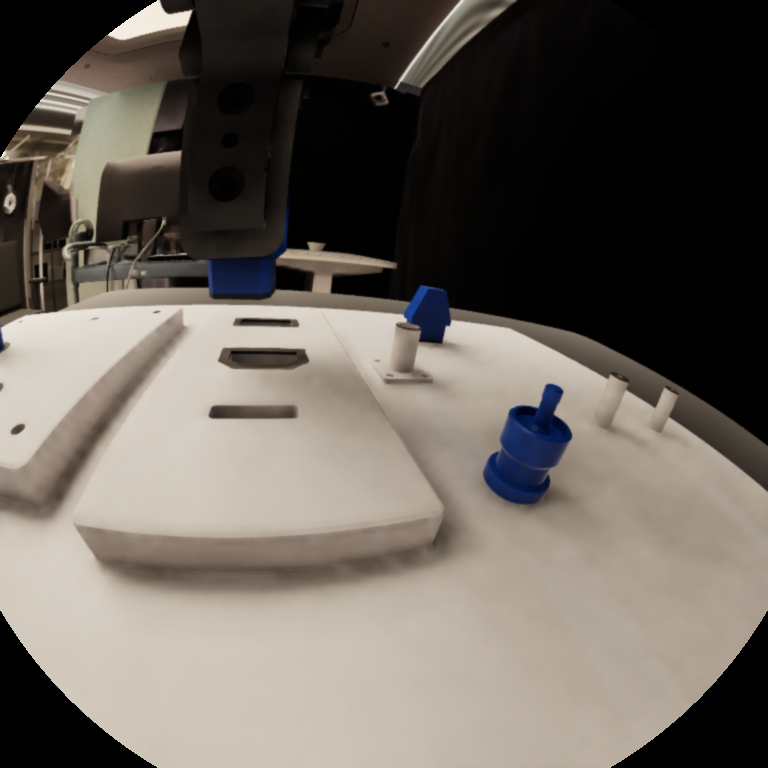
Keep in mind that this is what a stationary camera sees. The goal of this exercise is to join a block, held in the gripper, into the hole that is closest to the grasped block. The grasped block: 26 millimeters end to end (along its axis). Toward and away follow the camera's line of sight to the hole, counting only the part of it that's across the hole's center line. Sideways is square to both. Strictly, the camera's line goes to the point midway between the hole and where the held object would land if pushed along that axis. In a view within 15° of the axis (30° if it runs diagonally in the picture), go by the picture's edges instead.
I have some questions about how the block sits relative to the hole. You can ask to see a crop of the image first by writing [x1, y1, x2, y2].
[130, 200, 330, 400]
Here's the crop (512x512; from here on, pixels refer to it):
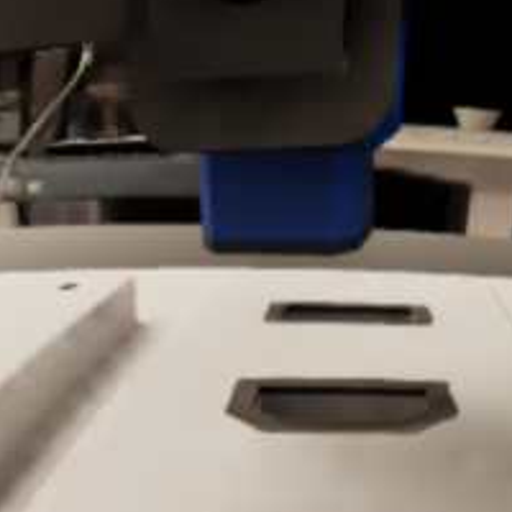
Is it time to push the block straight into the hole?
No. Tilt the block's top 5 degrees right and 8 degrees away from the camera, pivoting on its leading end. Move the block 6 mm right and 3 mm toward the camera. Then slide it straight in.
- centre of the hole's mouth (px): (339, 402)
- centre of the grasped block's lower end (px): (285, 242)
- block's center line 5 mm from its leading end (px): (283, 193)
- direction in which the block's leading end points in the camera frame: [-0.14, 0.83, 0.54]
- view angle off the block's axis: 73 degrees
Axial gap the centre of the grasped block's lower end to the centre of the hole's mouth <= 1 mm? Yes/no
no
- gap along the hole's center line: 16 mm
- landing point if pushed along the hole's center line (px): (282, 392)
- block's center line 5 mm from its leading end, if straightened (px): (287, 191)
